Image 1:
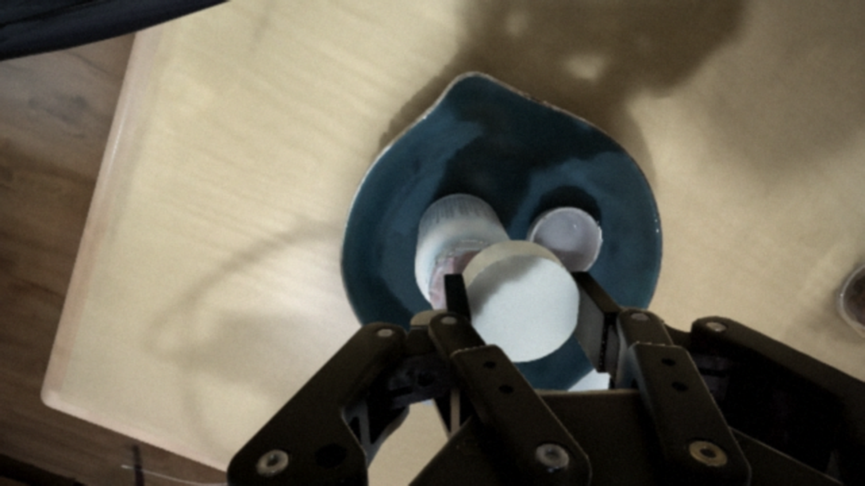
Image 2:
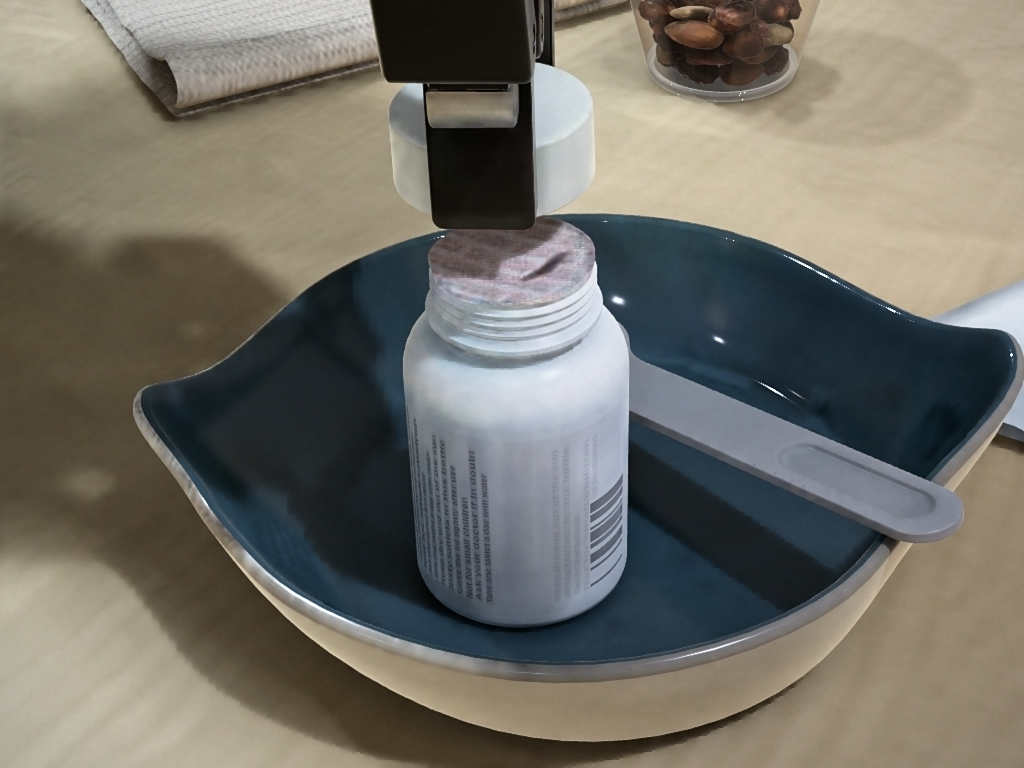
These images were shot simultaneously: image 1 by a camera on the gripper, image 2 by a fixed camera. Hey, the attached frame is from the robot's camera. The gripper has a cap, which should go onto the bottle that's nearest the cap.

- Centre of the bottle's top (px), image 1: (471, 291)
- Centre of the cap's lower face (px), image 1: (513, 292)
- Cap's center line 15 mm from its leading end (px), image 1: (520, 308)
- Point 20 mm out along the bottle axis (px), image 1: (475, 313)
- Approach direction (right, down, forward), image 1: [0.00, -0.32, 0.95]
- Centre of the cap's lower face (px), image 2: (494, 172)
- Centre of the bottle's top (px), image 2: (511, 256)
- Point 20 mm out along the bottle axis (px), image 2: (508, 175)
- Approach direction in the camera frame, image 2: [0.03, 0.81, 0.59]
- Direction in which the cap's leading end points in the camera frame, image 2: [0.05, 0.81, 0.59]
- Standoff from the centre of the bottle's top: 11.7 mm
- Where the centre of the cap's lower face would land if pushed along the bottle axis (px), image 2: (496, 218)
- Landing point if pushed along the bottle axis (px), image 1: (508, 280)
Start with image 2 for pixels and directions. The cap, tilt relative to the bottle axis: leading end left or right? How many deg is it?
Right, 1°
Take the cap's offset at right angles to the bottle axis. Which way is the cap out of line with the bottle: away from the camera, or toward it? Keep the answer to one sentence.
It is out of line away from the camera.
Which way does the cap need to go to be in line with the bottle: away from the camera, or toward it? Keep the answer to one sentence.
It needs to go toward the camera.
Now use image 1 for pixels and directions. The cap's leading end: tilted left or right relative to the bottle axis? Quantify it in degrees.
0°
